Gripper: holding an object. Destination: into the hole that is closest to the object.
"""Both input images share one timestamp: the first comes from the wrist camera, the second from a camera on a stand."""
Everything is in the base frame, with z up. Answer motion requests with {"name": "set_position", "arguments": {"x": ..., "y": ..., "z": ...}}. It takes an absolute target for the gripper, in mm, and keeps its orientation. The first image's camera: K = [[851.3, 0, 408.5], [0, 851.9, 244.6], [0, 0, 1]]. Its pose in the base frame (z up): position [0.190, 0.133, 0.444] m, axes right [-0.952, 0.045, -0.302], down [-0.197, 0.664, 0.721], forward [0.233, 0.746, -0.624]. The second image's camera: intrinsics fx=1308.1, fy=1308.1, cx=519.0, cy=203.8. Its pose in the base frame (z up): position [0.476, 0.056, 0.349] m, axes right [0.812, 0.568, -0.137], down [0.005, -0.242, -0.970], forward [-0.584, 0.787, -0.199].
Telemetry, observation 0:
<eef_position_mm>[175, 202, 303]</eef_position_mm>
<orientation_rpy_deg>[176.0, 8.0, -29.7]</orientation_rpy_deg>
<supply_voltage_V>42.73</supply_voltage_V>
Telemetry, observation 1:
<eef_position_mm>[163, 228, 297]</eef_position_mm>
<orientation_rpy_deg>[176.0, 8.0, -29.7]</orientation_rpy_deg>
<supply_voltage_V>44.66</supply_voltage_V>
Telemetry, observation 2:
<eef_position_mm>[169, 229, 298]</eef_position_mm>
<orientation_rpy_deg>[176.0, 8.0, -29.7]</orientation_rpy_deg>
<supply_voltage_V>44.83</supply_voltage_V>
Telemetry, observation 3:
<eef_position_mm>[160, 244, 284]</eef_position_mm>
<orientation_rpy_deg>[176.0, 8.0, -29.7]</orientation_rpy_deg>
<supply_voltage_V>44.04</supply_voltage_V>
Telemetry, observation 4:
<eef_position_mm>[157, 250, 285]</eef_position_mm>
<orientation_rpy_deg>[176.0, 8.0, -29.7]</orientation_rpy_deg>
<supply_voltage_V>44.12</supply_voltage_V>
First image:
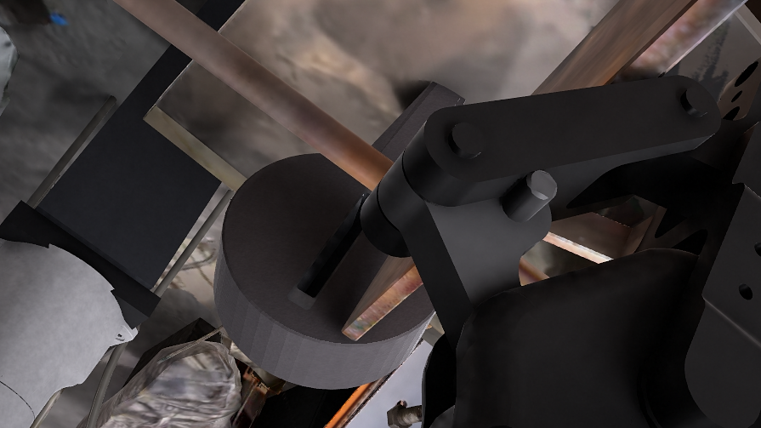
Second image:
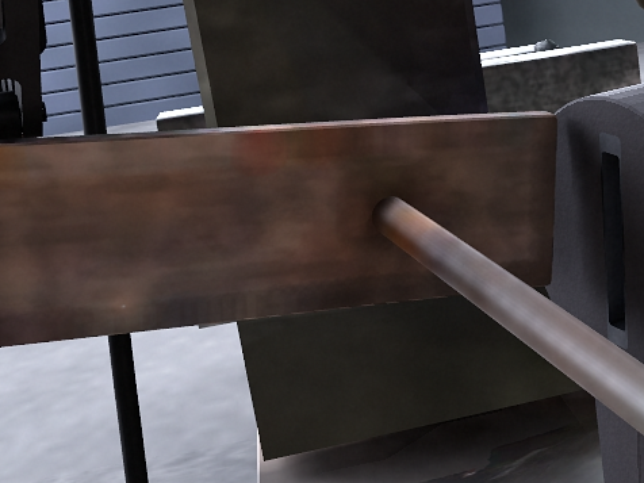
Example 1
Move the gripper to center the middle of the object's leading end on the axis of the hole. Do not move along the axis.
{"name": "set_position", "arguments": {"x": 175, "y": 244, "z": 273}}
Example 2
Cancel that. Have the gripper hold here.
{"name": "set_position", "arguments": {"x": 157, "y": 250, "z": 285}}
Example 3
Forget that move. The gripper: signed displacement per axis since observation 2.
[-12, 21, -13]
